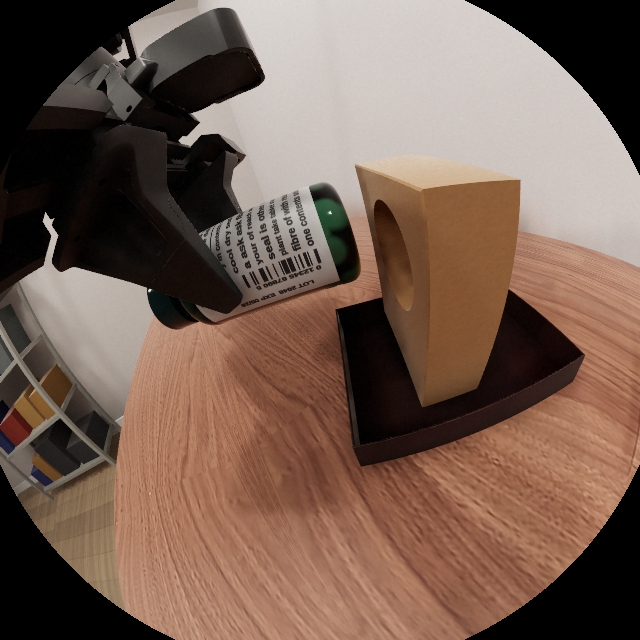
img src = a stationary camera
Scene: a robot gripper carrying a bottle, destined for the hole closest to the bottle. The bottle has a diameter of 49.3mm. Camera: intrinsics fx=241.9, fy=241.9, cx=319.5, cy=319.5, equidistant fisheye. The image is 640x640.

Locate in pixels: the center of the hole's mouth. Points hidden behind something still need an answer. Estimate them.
[391, 255]
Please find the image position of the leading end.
[347, 228]
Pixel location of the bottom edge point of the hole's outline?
[404, 309]
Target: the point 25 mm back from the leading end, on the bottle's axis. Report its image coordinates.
[297, 244]
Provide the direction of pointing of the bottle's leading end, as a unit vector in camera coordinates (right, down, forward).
[0.95, -0.28, -0.15]
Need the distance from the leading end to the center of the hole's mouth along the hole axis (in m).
0.0147
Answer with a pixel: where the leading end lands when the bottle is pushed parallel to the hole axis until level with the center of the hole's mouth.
[377, 220]
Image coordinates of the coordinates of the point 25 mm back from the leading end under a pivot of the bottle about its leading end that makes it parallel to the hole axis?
[296, 243]
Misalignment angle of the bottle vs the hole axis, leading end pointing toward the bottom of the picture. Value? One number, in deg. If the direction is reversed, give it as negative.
-2
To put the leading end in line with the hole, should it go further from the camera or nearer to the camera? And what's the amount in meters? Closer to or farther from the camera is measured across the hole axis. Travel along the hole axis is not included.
0.0097 m nearer
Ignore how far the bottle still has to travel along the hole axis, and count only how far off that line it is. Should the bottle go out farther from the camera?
No
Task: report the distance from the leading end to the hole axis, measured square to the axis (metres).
0.0195
